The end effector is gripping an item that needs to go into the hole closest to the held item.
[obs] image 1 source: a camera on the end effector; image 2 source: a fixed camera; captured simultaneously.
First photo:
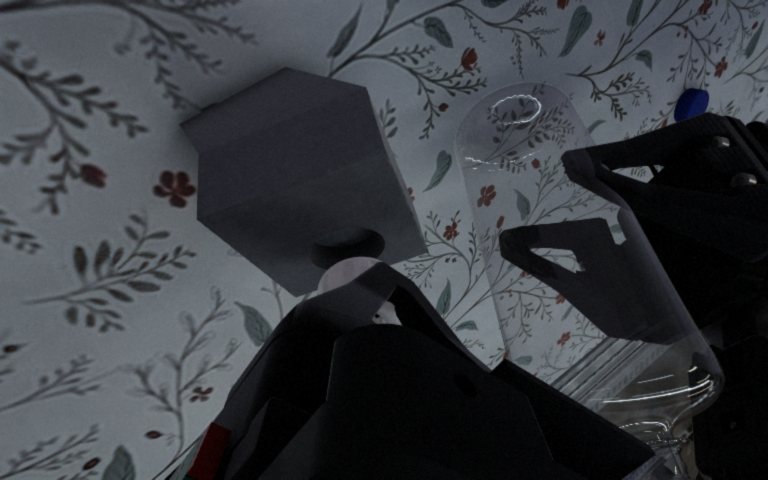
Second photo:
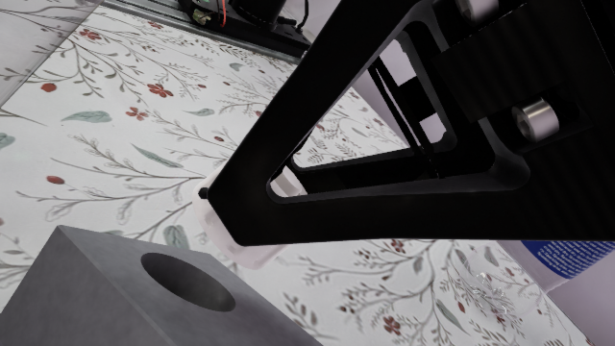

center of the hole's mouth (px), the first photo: (347, 250)
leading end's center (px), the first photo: (358, 290)
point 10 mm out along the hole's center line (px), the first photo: (352, 273)
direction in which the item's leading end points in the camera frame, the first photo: [-0.15, -0.52, 0.84]
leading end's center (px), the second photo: (232, 224)
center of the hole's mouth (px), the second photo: (190, 280)
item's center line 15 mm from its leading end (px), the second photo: (273, 190)
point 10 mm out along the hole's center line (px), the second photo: (209, 249)
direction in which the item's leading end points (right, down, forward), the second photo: [-0.76, 0.62, 0.21]
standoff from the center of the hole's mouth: 19.5 mm
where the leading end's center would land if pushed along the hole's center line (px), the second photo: (193, 288)
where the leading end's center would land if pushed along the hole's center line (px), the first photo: (349, 244)
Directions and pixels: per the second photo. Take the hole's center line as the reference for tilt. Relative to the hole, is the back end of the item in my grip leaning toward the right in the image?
Yes
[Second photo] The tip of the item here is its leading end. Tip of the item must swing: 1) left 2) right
2
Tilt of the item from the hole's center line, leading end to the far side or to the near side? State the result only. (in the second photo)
far side
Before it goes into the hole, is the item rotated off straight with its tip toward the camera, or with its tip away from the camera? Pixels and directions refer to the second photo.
It's rotated with its tip away from the camera.
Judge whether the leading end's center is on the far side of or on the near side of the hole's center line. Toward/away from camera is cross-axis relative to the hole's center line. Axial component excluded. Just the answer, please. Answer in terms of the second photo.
near side
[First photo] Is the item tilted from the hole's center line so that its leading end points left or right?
right
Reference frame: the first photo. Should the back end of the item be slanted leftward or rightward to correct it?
It should be slanted rightward.
